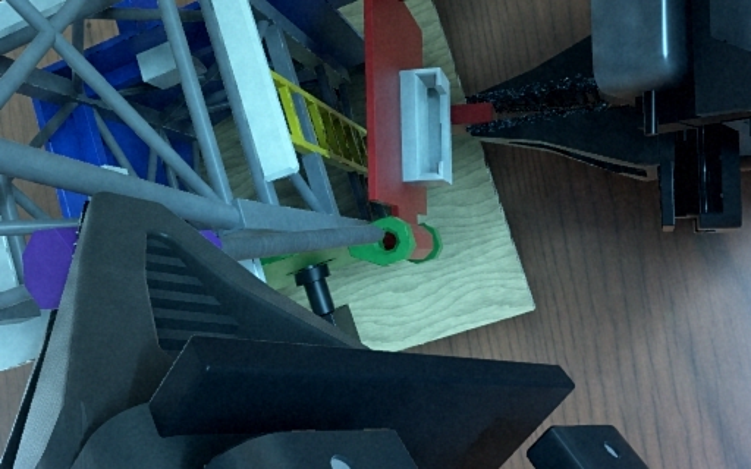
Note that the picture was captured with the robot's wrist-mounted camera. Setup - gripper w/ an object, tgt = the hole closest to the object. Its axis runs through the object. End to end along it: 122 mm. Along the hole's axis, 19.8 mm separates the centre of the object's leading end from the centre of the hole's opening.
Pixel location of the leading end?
(382, 232)

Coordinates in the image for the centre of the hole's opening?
(386, 241)

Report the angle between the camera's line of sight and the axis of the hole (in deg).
13.2

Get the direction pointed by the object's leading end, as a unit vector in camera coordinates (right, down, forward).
[0.52, -0.06, 0.85]

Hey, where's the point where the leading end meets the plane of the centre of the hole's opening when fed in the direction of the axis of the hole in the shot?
(395, 234)

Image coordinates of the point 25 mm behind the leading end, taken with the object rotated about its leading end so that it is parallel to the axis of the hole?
(362, 230)

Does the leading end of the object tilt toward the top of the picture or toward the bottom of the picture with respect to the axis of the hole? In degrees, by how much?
4.6° up

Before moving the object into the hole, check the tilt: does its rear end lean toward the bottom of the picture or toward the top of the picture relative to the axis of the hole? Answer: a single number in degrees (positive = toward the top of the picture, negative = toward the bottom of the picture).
-4.6

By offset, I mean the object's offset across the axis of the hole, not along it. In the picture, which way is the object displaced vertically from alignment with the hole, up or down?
Up

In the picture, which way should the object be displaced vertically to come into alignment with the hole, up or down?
Down

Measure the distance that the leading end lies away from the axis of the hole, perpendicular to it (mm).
4
